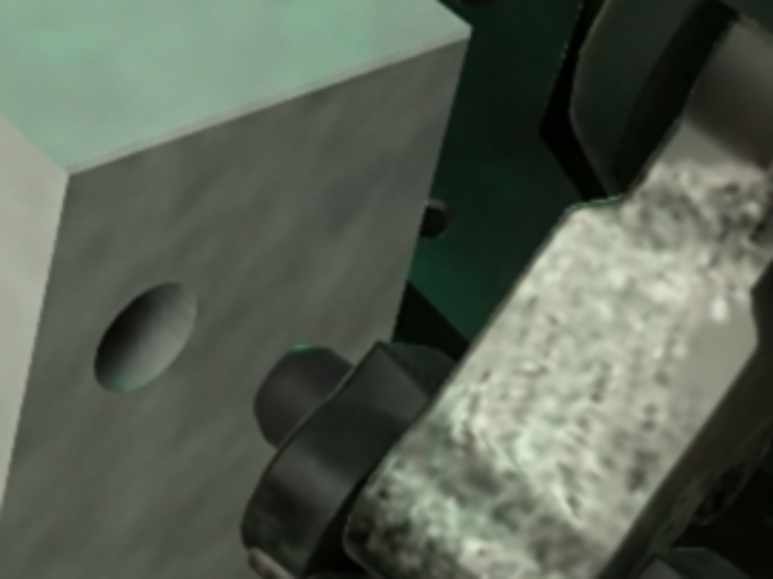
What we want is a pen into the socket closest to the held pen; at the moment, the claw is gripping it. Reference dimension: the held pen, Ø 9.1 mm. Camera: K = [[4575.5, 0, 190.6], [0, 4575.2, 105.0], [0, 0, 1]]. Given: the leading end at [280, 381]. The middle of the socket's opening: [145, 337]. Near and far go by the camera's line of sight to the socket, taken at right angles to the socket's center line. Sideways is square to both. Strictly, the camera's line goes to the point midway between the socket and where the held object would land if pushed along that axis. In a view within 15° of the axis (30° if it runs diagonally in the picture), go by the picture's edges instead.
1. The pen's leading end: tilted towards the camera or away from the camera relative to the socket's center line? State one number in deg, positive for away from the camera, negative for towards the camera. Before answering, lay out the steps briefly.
Leading end at [280, 381]
10 mm back along its center line: [377, 451]
If it were straight, that would be at [362, 452]
The difference has a component of 13.2 px away from the camera
At about 6.27 px/mm, that's 13.2 / 6.27 = 2.1 mm
Its rear end leans asin(2.1 / 10) = 12° that way, so its leading end points towards the camera
=> -12

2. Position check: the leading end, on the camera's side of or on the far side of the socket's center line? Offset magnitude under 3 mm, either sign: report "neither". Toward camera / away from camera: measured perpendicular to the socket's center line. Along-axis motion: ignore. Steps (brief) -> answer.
Leading end at [280, 381], socket at [145, 337]
Gap along the axis ≈ 15.0 mm
Pushed straight in, it lands at [161, 278]
Its miss has a component of 27.2 px towards the camera
Scale that way ≈ 6.59 px/mm
Offset = 27.2 / 6.59 = 4.1 mm
=> camera's side
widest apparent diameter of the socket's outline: 132 px
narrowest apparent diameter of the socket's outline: 71 px
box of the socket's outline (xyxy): [94, 282, 196, 392]
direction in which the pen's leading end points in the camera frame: [-0.76, -0.54, 0.37]
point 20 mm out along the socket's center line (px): [303, 476]
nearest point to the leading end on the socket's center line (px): [263, 440]
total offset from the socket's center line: 6.1 mm
